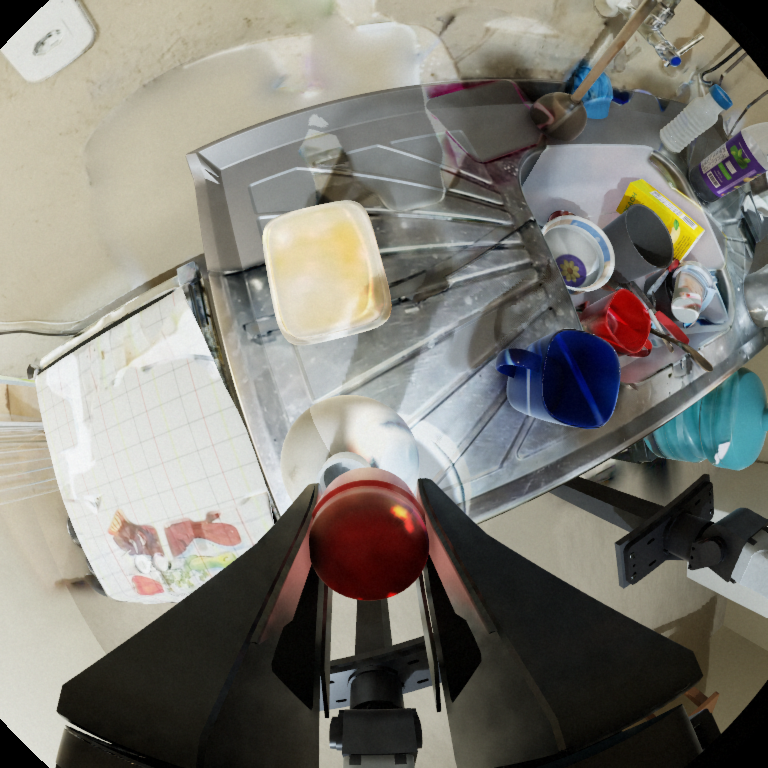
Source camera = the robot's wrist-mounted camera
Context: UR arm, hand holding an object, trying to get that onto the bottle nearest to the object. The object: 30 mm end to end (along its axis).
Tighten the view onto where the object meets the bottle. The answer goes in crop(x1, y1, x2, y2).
crop(250, 400, 460, 610)
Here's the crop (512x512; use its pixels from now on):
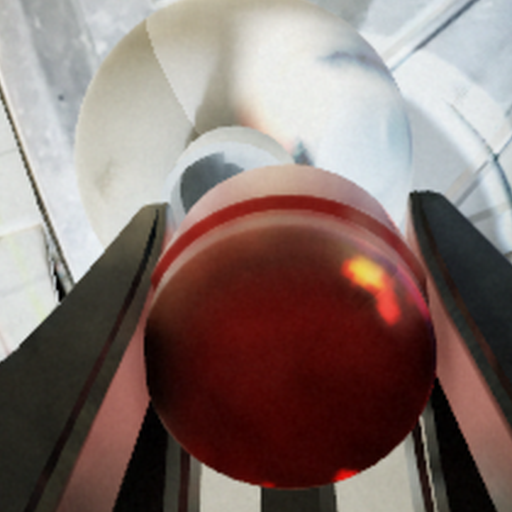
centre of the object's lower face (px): (288, 278)
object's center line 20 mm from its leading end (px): (289, 334)
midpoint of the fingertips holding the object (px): (286, 246)

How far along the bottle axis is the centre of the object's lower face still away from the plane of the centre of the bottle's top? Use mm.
Hard to tell when looking along the axis: probably 23 to 37 mm. A side view would settle it.
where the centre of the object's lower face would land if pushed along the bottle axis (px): (288, 208)

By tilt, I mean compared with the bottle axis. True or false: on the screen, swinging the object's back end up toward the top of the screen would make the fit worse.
True

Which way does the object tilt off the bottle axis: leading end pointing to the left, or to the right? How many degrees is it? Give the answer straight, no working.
0 degrees
